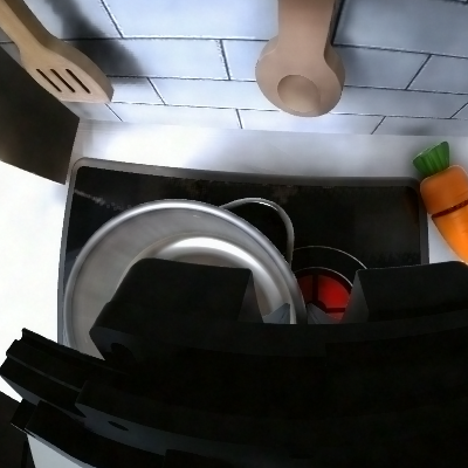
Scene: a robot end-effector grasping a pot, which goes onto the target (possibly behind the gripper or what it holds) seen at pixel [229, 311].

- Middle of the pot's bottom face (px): (200, 321)
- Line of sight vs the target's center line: 14 degrees

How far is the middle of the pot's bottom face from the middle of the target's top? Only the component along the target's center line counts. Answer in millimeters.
Unclear when looking along the axis: probably 19 to 44 mm. A look from the side would help.
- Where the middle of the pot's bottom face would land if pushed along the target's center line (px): (210, 313)

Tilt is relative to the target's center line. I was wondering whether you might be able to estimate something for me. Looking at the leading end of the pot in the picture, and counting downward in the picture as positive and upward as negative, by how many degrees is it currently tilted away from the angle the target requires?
+12°

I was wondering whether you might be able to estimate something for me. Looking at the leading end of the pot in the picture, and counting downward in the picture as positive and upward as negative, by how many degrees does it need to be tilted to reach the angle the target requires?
-12°

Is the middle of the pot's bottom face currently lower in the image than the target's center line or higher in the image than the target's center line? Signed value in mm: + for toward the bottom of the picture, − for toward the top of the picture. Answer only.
2.9

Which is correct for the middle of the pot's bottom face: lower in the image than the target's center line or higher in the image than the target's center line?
Lower

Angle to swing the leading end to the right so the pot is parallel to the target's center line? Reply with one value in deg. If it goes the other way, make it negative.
-3
